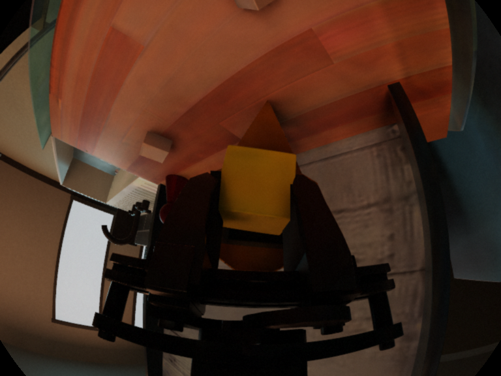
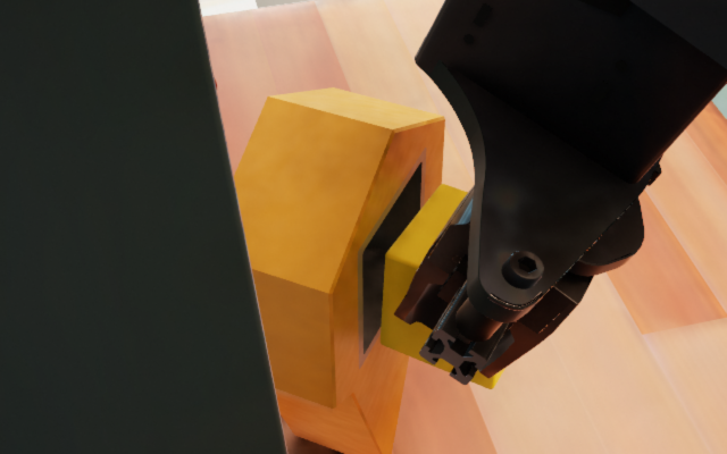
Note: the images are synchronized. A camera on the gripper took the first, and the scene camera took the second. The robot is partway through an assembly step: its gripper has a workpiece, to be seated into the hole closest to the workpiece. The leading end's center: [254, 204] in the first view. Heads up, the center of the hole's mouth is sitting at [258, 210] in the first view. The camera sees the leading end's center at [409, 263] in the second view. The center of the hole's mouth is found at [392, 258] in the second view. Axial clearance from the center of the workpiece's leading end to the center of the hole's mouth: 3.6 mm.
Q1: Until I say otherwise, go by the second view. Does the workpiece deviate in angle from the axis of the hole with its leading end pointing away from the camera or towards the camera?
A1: away
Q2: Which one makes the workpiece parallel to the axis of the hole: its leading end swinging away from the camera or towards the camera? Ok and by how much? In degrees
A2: 2° towards
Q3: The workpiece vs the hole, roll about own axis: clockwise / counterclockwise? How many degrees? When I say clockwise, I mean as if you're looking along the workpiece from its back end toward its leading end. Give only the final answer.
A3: 3° clockwise
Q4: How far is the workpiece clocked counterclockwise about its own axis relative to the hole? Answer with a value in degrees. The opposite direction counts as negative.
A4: -3
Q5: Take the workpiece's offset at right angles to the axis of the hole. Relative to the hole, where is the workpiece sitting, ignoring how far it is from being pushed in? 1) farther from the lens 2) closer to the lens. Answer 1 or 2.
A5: 1
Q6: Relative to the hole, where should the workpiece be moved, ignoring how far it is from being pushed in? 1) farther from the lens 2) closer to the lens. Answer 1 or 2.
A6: 2
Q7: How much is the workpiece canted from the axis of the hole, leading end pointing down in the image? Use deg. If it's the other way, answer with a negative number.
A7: -4
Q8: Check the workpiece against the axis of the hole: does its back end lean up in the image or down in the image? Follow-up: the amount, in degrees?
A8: 4° down
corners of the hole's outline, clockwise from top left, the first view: [230, 179], [291, 183], [288, 244], [222, 238]
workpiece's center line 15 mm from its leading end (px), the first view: [256, 192]
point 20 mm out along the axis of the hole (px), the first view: [257, 196]
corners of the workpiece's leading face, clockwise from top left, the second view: [441, 181], [432, 271], [378, 344], [384, 253]
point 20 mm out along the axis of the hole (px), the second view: [473, 282]
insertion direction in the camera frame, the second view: [-0.91, -0.27, 0.30]
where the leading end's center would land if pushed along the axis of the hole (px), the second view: [395, 258]
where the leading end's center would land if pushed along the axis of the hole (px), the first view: [254, 206]
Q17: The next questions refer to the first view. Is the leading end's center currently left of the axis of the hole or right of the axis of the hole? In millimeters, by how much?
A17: 1.6 mm left
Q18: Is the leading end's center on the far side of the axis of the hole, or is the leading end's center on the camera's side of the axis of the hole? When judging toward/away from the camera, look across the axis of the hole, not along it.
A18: far side
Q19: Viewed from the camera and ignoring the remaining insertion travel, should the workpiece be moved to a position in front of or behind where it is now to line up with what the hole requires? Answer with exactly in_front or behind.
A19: in_front
